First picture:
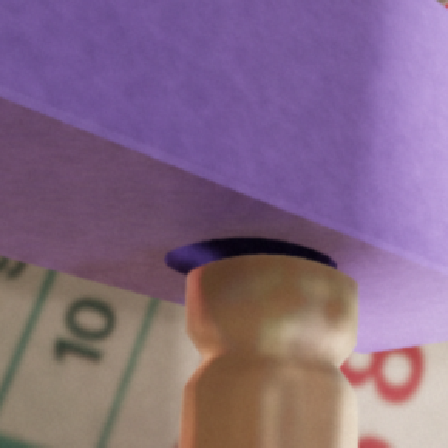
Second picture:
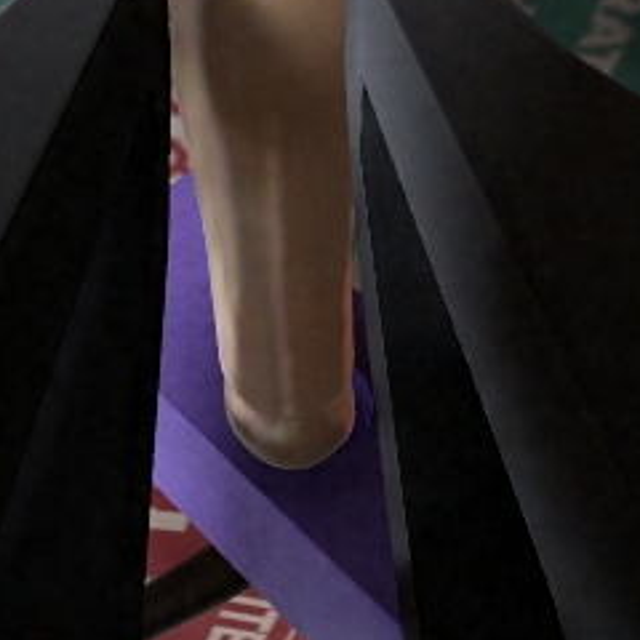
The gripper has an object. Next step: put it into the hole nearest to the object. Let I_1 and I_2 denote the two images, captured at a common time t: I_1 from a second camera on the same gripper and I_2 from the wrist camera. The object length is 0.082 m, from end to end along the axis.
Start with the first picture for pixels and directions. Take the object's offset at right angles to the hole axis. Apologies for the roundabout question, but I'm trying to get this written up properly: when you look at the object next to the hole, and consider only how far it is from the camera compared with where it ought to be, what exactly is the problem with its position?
It's too close to the camera
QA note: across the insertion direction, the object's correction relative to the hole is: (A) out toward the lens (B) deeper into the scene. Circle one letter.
B
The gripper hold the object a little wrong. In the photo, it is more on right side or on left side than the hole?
Right side
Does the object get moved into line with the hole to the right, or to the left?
left
